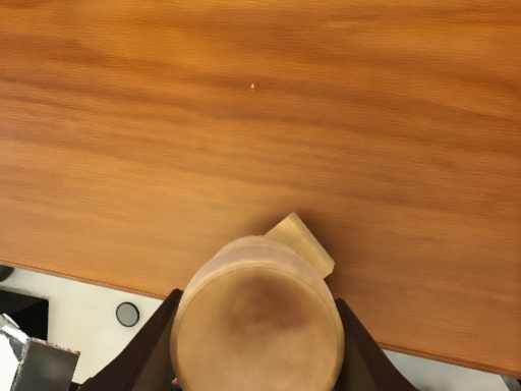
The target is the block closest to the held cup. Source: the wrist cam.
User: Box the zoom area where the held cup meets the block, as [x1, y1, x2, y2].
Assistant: [130, 91, 430, 391]
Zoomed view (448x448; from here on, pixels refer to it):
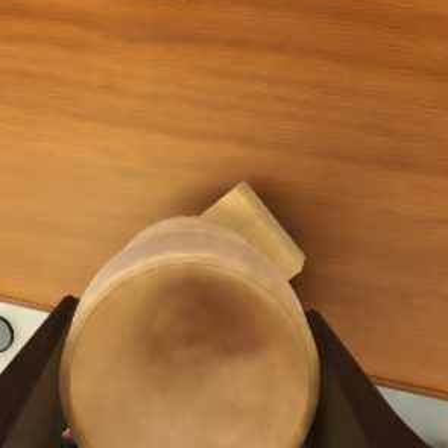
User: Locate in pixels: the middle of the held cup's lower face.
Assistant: (188, 291)
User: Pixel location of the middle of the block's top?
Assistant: (227, 259)
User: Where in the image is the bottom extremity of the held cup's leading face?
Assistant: (188, 366)
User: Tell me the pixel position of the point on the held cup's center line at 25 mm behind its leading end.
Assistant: (188, 322)
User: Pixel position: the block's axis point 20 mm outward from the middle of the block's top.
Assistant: (212, 279)
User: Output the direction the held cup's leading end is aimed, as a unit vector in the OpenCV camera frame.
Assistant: [-0.02, -0.07, 1.00]
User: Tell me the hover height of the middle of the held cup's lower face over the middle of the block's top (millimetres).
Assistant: 7.2
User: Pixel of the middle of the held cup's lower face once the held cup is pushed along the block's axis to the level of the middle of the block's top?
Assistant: (194, 283)
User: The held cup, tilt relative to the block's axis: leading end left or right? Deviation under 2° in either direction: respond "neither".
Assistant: left
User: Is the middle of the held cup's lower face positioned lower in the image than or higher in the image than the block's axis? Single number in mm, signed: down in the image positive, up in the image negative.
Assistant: +7.5
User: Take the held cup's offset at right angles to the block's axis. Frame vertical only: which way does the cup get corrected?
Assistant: Toward the top
